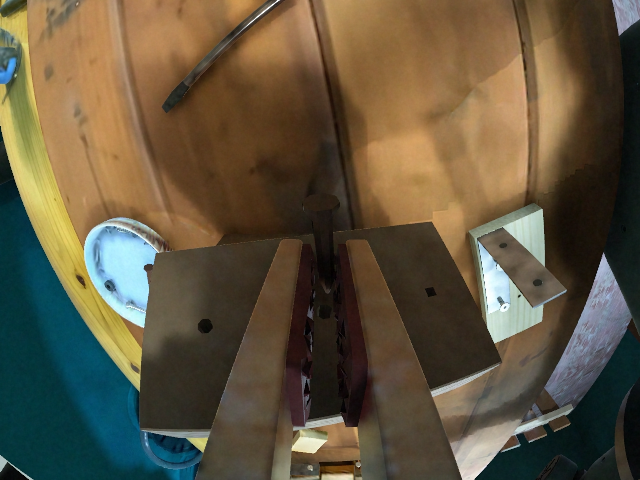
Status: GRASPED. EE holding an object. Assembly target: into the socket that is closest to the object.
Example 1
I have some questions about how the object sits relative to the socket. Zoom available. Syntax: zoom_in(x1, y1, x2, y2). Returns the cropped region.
zoom_in(250, 190, 440, 380)
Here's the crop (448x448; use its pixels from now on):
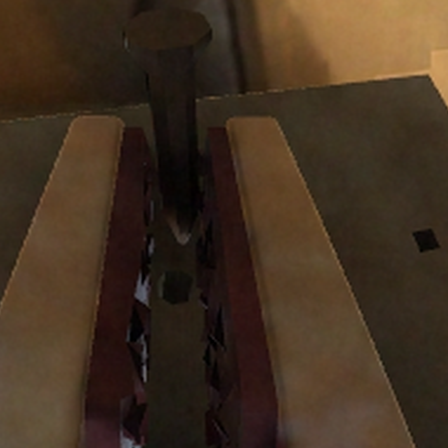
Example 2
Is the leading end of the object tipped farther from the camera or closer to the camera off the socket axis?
Closer
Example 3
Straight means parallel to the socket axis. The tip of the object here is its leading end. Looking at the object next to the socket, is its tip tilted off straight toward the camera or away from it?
Its tip is tilted off toward the camera.
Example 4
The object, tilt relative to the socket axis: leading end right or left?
Right
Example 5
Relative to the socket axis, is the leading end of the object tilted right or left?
Right
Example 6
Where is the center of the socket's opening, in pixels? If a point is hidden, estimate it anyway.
x=176, y=286
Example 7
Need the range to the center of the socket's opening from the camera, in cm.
9.0 cm
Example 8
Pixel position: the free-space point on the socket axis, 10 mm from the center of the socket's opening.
x=181, y=249
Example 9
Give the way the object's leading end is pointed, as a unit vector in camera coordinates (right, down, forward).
[0.07, 0.81, 0.58]
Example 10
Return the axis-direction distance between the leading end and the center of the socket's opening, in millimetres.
11.8
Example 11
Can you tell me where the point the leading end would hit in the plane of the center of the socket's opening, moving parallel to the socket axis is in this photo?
x=176, y=287
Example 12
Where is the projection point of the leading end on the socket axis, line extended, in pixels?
x=182, y=241
